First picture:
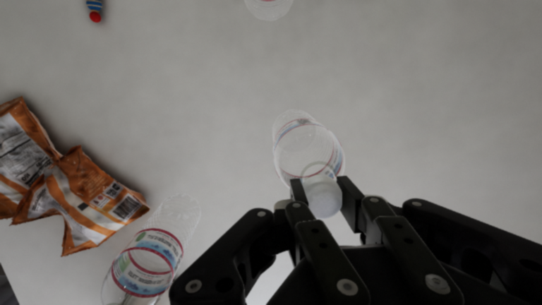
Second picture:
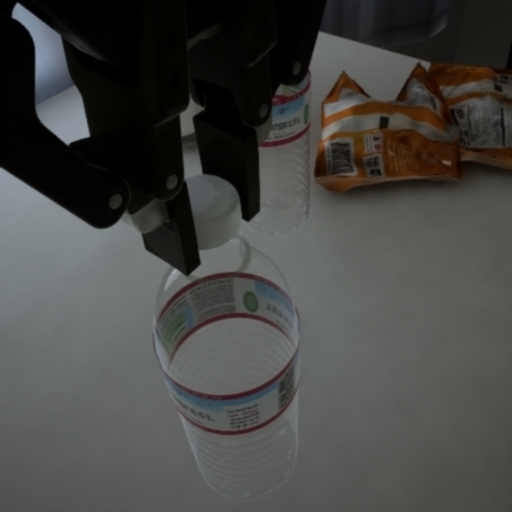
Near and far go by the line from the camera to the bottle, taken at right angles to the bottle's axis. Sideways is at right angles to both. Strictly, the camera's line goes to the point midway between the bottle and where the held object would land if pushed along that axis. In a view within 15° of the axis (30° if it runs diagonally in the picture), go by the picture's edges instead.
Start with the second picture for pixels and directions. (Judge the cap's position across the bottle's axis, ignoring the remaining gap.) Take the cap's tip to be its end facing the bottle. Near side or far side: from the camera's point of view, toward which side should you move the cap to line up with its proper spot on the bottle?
Near side
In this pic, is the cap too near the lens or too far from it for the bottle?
Too far
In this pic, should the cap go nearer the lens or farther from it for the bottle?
Nearer
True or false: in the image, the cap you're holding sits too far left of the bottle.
True
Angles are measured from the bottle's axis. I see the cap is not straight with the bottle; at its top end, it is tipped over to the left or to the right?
It is tipped to the right.
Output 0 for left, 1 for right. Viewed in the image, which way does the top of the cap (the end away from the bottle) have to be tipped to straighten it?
0
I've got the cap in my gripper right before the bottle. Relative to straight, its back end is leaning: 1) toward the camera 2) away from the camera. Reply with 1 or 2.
1
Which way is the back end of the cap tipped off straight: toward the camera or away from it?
The back end is tipped toward the camera.
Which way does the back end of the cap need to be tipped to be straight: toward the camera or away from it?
The back end needs to be tipped away from the camera.
